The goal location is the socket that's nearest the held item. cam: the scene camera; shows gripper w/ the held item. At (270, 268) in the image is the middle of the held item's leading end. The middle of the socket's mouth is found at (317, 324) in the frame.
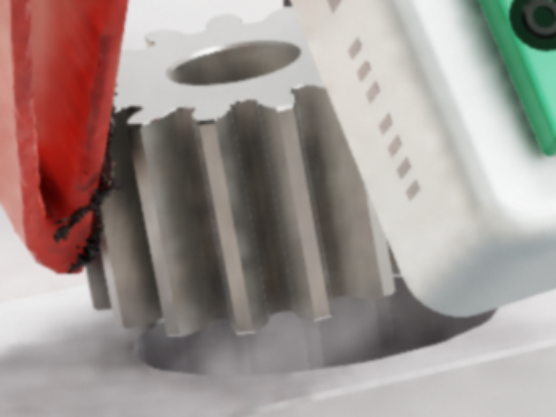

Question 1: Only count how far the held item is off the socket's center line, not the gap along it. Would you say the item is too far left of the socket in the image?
Yes

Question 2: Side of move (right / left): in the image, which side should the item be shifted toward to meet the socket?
Right
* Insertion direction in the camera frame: [0.10, 0.97, 0.20]
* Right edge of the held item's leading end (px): (448, 236)
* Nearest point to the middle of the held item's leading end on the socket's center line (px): (310, 274)
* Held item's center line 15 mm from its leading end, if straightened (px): (254, 143)

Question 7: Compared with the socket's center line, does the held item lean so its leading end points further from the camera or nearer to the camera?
Further

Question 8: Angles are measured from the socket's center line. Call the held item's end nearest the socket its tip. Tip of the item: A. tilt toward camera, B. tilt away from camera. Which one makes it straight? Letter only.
A
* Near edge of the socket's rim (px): (324, 368)
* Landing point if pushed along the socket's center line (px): (277, 316)
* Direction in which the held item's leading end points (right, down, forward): [0.13, 0.94, 0.32]

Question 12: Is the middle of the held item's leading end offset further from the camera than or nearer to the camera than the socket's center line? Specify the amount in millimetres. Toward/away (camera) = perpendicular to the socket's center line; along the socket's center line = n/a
Further, 6.3 mm

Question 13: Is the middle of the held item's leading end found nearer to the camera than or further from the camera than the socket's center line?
Further
